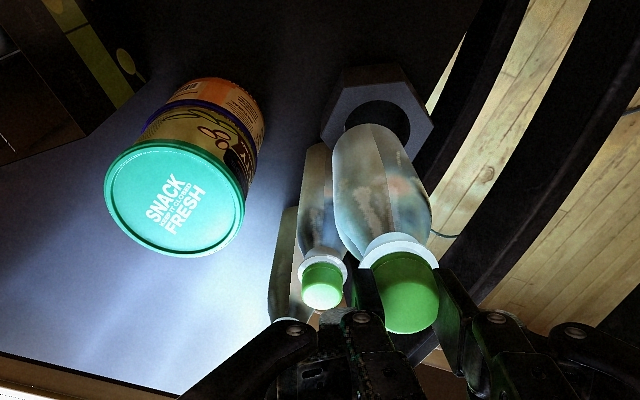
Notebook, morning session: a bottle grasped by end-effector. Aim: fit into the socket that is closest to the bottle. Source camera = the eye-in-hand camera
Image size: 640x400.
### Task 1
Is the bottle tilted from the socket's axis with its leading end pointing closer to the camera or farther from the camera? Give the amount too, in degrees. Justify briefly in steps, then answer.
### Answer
If it were straight, the bottle would be seen about 28° from end-on
It's seen about 19° from end-on
Its back end leans 28 - 19 = 9° closer to the camera, so its leading end points farther from the camera
Final answer: farther, 9 deg
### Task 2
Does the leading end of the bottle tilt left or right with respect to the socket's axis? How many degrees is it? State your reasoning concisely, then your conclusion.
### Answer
Leading end at [367, 158]
50 mm back along its center line: [375, 186]
If it were straight, that would be at [373, 198]
The difference has a component of 3.9 px right
At about 1.72 px/mm, that's 3.9 / 1.72 = 2.3 mm
Its back end leans asin(2.3 / 50) = 3° that way, so its leading end points left
Final answer: left, 3 deg
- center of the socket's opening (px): [376, 132]
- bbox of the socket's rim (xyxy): [343, 100, 410, 161]
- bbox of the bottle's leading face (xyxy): [332, 123, 403, 190]
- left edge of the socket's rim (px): [343, 137]
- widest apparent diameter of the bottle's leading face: 72 px
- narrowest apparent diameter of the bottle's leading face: 67 px
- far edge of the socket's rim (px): [381, 161]
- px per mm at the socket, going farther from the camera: 1.2
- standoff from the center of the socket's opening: 38.3 mm
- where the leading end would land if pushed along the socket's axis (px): [364, 134]
